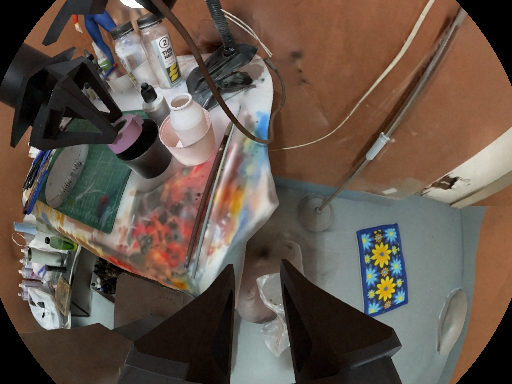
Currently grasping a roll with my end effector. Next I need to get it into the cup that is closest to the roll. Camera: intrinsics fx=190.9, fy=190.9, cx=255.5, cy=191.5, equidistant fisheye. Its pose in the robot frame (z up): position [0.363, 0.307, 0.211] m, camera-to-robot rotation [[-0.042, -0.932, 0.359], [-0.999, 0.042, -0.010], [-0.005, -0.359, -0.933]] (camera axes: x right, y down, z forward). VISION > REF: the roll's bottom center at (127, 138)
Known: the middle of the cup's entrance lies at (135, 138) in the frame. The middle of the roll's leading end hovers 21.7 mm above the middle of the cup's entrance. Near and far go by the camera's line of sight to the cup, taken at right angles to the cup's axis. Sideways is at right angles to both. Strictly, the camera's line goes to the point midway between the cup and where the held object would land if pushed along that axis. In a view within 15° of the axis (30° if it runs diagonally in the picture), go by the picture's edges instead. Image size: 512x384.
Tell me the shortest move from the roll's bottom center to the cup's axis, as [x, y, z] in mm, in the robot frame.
[16.6, 7.5, 0.0]
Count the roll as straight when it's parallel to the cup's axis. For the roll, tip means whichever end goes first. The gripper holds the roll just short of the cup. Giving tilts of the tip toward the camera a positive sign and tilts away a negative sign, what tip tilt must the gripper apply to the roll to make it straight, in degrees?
-13.5°
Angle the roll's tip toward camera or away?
away
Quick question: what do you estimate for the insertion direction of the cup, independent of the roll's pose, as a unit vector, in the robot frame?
[0.00, 0.00, -1.00]
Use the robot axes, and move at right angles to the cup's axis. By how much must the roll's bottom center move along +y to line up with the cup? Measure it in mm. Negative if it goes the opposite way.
7.5
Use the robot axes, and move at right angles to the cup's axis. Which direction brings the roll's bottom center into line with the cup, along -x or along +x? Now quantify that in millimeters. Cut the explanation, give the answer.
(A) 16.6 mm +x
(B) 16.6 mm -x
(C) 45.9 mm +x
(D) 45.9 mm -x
A
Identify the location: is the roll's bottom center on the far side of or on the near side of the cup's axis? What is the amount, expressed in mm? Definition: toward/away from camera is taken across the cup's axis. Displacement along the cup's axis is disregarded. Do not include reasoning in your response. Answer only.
Near side, 16.8 mm
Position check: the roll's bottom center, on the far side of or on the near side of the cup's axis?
Near side
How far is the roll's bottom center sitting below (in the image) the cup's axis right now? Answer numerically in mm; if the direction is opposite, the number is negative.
7.1
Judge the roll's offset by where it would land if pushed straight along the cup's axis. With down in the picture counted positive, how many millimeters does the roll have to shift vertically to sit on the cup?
-7.1 mm
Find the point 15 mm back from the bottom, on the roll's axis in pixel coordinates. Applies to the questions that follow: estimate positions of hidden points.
(119, 129)
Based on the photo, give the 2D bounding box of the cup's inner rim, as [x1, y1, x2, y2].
[115, 119, 157, 160]
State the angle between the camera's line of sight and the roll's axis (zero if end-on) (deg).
66.6 degrees
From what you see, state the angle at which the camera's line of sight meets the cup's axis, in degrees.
51.4 degrees
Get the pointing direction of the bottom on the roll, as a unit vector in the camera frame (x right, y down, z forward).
[0.19, 0.49, 0.85]
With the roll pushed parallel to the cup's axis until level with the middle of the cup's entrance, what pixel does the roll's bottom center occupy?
(136, 149)
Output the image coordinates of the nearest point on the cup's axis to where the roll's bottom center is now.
(126, 127)
